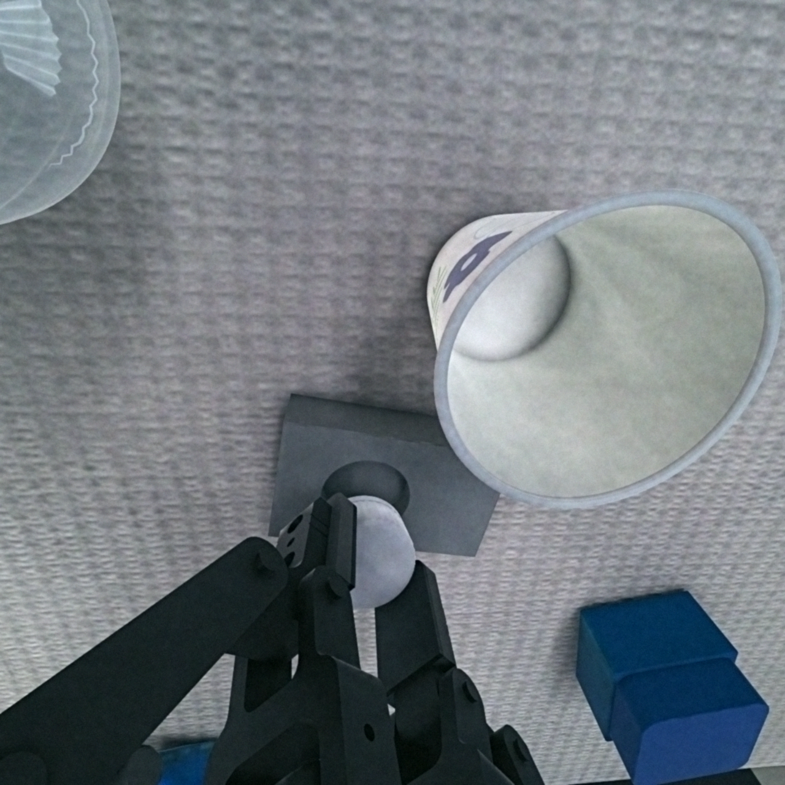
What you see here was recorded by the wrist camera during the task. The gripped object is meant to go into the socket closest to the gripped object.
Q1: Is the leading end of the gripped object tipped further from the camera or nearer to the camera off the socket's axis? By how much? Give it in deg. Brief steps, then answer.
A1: If it were straight, the gripped object would be seen about 44° from end-on
It's seen about 30° from end-on
Its tail end leans 44 - 30 = 14° nearer to the camera, so its leading end points further from the camera
Answer: Further, 14°

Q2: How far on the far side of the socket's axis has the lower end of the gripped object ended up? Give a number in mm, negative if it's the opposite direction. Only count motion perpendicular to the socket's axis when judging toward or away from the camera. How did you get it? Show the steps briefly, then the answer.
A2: Leading end at (360, 538), socket at (365, 497)
Gap along the axis ≈ 19.4 mm
Pushed straight in, it lands at (358, 501)
Its miss has a component of 3.8 px further from the camera
Scale that way ≈ 2.03 px/mm
Offset = 3.8 / 2.03 = 1.9 mm
Answer: 1.9

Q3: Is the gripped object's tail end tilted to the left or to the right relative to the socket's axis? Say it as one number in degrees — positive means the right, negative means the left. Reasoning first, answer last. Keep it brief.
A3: Leading end at (360, 538)
10 mm back along its center line: (364, 553)
If it were straight, that would be at (360, 560)
The difference has a component of 4.1 px to the right
At about 3.03 px/mm, that's 4.1 / 3.03 = 1.4 mm
Its tail end leans asin(1.4 / 10) = 8° that way, so its leading end points to the left
Answer: 8

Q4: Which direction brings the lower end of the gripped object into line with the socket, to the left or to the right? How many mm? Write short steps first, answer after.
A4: Leading end at (360, 538), socket at (365, 497)
Gap along the axis ≈ 19.4 mm
Pushed straight in, it lands at (358, 501)
Its miss has a component of 7.0 px to the left
Scale that way ≈ 2.57 px/mm
Offset = 7.0 / 2.57 = 2.7 mm
Answer: Right, 2.7 mm

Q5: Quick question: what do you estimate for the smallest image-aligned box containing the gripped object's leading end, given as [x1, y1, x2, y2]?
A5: [314, 495, 403, 579]

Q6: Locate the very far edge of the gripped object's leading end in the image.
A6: (363, 578)

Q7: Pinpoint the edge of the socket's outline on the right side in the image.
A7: (410, 495)
